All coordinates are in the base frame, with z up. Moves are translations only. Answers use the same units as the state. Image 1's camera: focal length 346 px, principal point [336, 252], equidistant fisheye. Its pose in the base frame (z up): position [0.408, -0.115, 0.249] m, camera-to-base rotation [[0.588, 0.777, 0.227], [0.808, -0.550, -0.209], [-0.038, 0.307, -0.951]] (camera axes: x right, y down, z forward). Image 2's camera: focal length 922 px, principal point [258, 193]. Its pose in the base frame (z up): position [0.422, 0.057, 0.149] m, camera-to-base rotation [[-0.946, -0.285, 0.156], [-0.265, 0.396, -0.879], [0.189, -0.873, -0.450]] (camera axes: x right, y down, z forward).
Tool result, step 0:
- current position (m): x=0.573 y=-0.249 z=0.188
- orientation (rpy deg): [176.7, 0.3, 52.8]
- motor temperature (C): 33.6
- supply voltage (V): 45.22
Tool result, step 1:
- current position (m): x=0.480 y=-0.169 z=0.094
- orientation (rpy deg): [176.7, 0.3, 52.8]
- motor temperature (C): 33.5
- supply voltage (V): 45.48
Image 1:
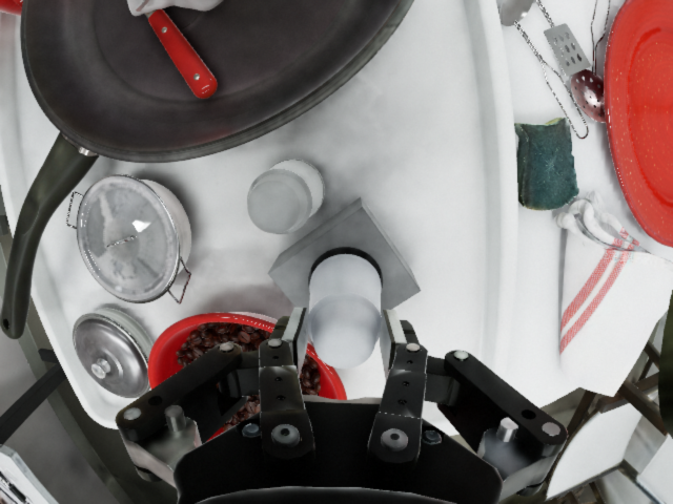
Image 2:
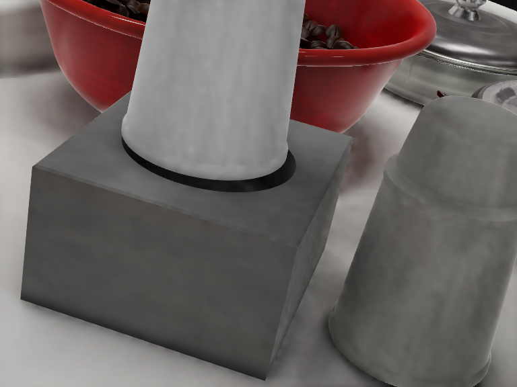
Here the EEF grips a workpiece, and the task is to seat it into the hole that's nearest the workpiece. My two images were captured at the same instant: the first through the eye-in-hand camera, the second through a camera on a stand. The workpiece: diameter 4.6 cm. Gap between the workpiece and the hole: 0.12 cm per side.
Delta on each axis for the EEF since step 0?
x=-0.093 y=0.080 z=-0.094
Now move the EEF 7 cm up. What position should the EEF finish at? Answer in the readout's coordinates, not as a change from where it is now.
x=0.480 y=-0.169 z=0.164
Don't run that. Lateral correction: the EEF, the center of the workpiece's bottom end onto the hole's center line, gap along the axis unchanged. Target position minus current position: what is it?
x=-0.002 y=0.002 z=0.000
